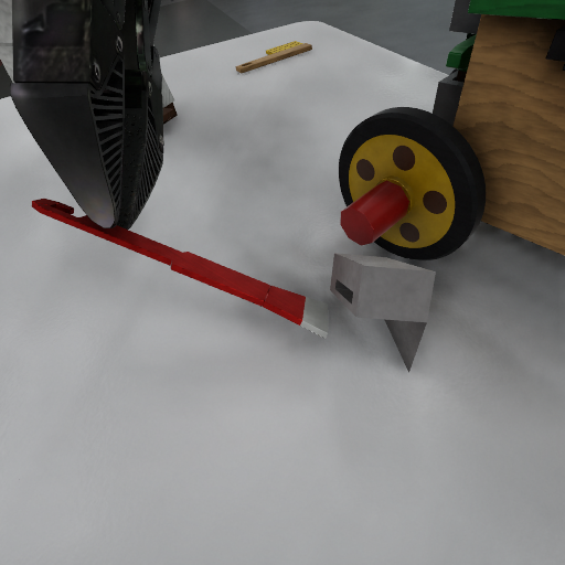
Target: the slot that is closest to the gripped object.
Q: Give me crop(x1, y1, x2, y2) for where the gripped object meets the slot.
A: crop(110, 170, 440, 500)
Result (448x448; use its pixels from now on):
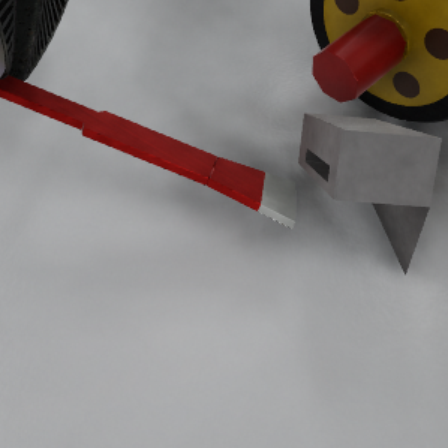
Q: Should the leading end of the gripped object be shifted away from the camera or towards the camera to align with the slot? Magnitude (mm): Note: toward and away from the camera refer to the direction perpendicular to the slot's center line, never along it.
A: towards, 15.1 mm
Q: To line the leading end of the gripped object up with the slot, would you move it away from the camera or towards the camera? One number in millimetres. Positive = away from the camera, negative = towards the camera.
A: -15.1
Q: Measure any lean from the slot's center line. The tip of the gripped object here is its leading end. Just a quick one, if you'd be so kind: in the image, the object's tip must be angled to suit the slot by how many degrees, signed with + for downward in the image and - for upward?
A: -18°
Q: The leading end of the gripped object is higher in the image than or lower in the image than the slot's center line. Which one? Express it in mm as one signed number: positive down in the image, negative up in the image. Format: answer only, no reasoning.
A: 13.5
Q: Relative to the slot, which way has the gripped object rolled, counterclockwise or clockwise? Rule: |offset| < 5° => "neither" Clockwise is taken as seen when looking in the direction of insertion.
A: clockwise
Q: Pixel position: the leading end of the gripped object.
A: (294, 203)
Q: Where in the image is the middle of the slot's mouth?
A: (316, 163)
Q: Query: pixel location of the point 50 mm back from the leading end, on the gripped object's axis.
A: (157, 147)
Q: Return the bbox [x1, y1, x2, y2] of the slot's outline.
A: [305, 148, 329, 182]
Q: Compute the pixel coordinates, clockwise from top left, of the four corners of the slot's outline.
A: (306, 148), (329, 166), (327, 182), (305, 161)
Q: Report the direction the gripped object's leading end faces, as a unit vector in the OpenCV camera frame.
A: [0.92, 0.38, 0.04]
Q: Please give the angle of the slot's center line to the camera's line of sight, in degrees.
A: 76°
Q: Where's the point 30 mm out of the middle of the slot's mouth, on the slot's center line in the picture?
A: (219, 155)
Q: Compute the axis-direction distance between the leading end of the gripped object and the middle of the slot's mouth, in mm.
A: 2.7 mm
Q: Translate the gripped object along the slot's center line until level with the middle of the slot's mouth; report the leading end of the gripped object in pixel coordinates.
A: (302, 204)
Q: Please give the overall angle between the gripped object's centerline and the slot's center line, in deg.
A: 18°
